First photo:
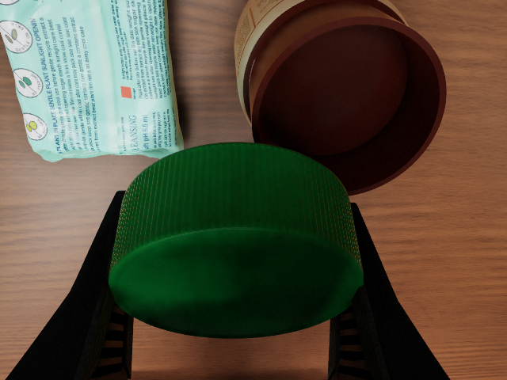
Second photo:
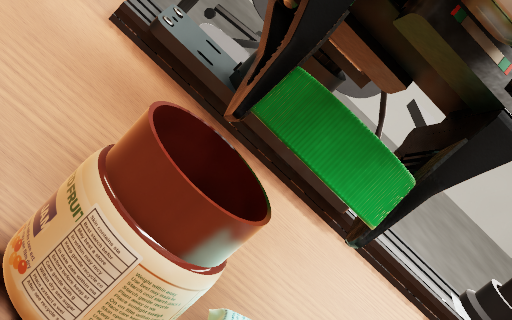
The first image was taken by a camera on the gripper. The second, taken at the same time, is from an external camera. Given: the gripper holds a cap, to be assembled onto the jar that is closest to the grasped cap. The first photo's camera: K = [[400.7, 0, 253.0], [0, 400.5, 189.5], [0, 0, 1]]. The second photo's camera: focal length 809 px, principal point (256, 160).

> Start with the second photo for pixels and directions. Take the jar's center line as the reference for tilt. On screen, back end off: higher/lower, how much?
Higher, 2°
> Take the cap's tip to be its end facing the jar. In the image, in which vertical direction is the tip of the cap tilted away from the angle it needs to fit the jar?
Down
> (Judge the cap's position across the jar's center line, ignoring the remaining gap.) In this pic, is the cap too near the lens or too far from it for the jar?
Too far
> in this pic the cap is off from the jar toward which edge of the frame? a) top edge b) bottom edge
b
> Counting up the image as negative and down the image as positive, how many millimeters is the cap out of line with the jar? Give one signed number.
+27 mm
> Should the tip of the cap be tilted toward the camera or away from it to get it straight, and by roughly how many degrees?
Away from the camera, 15°
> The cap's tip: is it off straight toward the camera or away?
Toward, by 15°.
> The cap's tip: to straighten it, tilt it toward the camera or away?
Away, by 15°.
